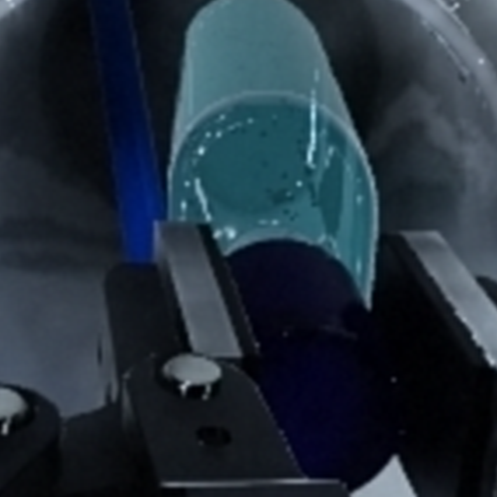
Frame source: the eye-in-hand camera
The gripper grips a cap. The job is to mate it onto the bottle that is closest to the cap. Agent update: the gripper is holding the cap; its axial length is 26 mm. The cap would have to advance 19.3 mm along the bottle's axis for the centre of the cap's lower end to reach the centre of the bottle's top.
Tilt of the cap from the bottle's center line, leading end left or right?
Left
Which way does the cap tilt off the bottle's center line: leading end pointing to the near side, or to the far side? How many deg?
Near side, 2°
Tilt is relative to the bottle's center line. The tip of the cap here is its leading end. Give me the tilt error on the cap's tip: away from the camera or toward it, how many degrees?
Toward the camera, 2°
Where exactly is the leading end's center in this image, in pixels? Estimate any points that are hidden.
(276, 315)
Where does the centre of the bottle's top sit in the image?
(273, 275)
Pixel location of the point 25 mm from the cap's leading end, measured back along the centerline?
(303, 415)
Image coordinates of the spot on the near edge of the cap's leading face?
(268, 237)
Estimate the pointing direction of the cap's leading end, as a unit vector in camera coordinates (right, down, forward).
[0.06, -0.34, 0.94]
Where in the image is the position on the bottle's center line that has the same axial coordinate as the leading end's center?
(279, 334)
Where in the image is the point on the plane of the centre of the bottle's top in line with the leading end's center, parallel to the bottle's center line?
(270, 257)
